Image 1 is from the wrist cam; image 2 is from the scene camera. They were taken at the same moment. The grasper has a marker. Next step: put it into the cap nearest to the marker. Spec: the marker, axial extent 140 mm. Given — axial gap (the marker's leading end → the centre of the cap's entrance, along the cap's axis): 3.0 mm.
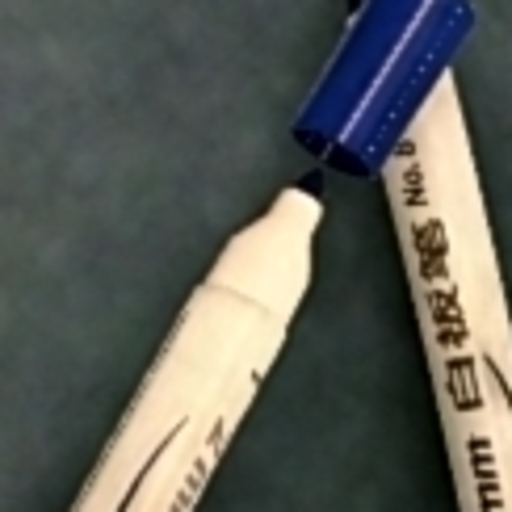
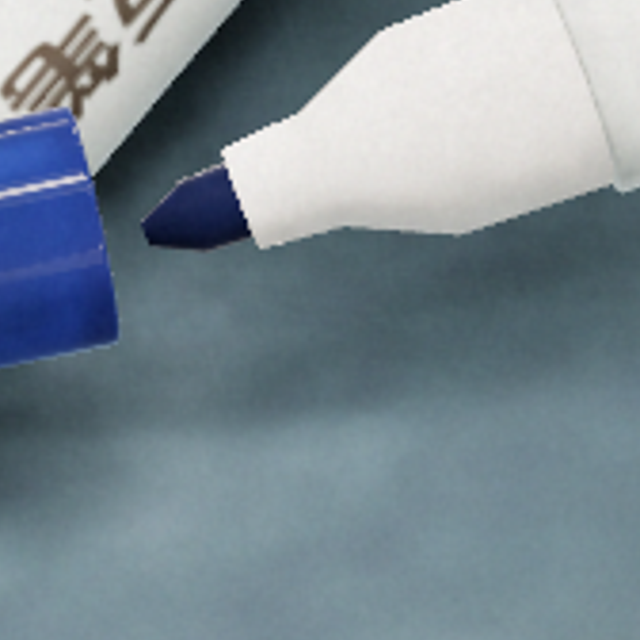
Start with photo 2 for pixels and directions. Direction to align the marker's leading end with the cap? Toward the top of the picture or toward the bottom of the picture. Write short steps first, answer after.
Leading end at (145, 234), cap at (93, 224)
Gap along the axis ≈ 3.0 mm
Pushed straight in, it lands at (96, 244)
Its miss has a component of 20.3 px toward the bottom of the picture
Scale that way ≈ 16.6 px/mm
Offset = 20.3 / 16.6 = 1.2 mm
Answer: up

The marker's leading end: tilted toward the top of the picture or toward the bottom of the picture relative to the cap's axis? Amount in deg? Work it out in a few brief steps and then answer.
Leading end at (145, 234)
20 mm back along its center line: (471, 113)
If it were straight, that would be at (478, 162)
The difference has a component of 49.3 px toward the top of the picture
At about 16.98 px/mm, that's 49.3 / 16.98 = 2.9 mm
Its rear end leans asin(2.9 / 20) = 8° that way, so its leading end points toward the bottom of the picture
Answer: 8° down

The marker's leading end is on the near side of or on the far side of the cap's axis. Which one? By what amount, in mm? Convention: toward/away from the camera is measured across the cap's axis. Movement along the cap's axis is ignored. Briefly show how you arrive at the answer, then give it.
Photo 2: leading end at (145, 234), cap at (93, 224)
Photo 1: leading end at (319, 171), cap at (332, 153)
Let g be the gap along the axis, d the offset away from photo 2's camera, and s the offset downward in photo 2
s ≈ 1.2 mm
In photo 2 it looks 2.9 mm out along the axis: 1.0 g - 0.06 d = 2.9
In photo 1 it looks -0.3 mm across the axis (right is positive): 0.55 d - 0.84 s = -0.3
Solving: g = 3.0 mm, d = 1.3 mm
Answer: 1.3 mm to the far side

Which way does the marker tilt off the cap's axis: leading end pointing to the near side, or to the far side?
far side
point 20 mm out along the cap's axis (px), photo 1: (264, 264)
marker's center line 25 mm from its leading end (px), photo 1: (244, 305)
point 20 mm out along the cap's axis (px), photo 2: (427, 152)
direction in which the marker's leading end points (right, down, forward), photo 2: [-0.90, 0.34, 0.27]
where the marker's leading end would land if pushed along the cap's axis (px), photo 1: (329, 155)
